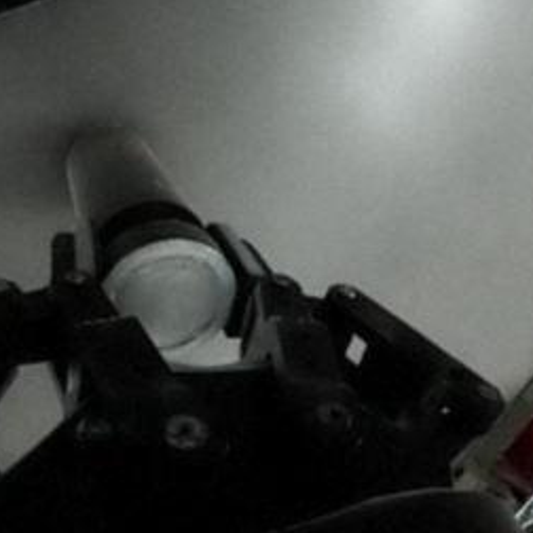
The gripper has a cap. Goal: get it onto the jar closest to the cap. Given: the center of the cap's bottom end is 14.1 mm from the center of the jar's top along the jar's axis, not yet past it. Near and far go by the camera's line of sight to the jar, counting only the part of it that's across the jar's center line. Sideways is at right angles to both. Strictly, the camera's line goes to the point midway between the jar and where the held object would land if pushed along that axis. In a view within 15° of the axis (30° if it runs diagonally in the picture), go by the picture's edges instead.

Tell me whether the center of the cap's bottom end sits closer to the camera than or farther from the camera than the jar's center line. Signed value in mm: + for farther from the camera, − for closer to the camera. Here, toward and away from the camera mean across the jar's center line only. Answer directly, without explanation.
-0.2
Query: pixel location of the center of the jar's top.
(149, 258)
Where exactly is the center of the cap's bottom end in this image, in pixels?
(158, 281)
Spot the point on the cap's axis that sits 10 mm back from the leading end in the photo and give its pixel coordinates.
(165, 300)
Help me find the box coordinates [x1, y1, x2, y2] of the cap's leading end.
[90, 220, 222, 334]
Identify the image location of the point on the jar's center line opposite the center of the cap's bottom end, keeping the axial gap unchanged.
(159, 281)
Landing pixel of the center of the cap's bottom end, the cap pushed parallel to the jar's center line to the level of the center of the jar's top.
(148, 257)
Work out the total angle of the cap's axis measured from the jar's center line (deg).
2
